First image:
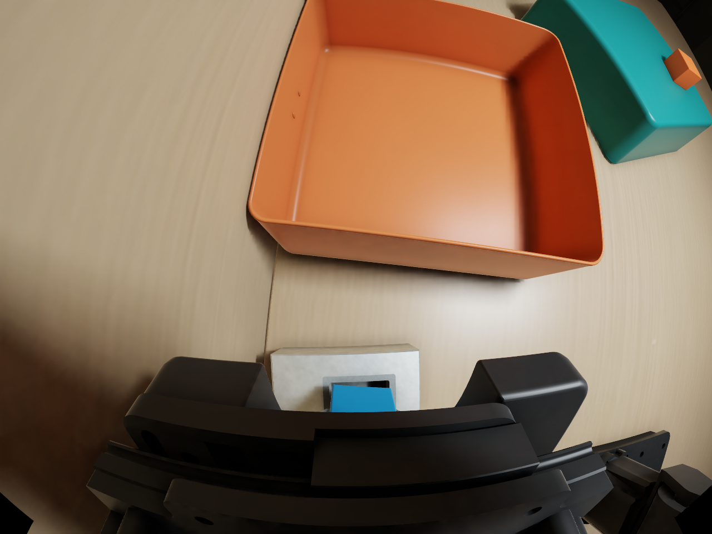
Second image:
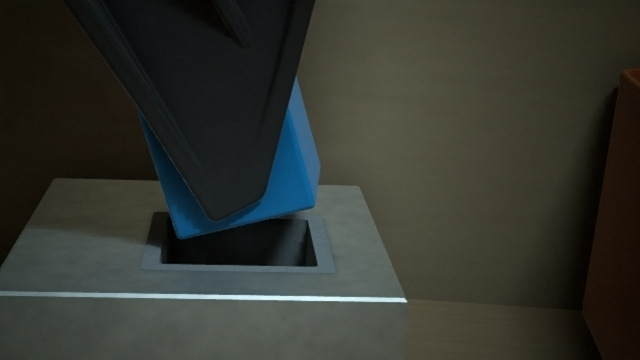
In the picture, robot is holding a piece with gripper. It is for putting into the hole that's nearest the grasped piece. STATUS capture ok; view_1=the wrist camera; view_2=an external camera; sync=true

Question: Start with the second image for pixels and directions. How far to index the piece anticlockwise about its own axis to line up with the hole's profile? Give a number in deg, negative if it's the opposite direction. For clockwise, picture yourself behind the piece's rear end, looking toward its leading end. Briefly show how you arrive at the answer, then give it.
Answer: Across its leading end, its midline runs from (188, 218) to (319, 187)
Matched to the hole, that would run from (187, 221) to (319, 185)
So it's rolled about 7° clockwise
=> +7
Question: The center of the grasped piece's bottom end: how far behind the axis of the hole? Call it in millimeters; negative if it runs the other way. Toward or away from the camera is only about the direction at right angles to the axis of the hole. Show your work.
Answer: The second image: leading end at (253, 203), hole at (238, 240)
The first image: leading end at (359, 409), hole at (360, 409)
Let g be the gap along the axis, d the offset away from the second image's camera, and s the offset to the right in the second image
s ≈ 3.0 mm
In the second image it looks 8.1 mm out along the axis: 0.95 g + 0.31 d = 8.1
In the first image it looks -0.5 mm across the axis (right is positive): -1.0 d + 0.08 s = -0.5
Solving: g = 8.3 mm, d = 0.7 mm
=> +0.7
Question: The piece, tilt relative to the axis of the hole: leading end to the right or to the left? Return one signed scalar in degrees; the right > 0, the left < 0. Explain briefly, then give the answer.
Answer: Leading end at (253, 203)
10 mm back along its center line: (240, 160)
If it were straight, that would be at (254, 158)
The difference has a component of 14.0 px to the left
At about 4.68 px/mm, that's 14.0 / 4.68 = 3.0 mm
Its rear end leans asin(3.0 / 10) = 17° that way, so its leading end points to the right
=> +17
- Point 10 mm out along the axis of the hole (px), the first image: (360, 415)
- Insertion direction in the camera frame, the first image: [-0.02, 0.13, 0.99]
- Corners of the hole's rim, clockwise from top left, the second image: (167, 216), (307, 219), (318, 267), (158, 263)
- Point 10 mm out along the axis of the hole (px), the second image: (239, 195)
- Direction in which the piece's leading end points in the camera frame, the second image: [0.25, 0.93, 0.27]
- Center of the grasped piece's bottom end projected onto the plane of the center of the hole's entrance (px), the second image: (252, 239)
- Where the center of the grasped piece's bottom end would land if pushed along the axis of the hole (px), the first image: (358, 404)
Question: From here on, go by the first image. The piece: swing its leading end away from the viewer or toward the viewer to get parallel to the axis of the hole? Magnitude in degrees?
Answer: Away, 17 degrees
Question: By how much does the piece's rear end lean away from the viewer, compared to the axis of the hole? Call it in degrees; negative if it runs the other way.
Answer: +17
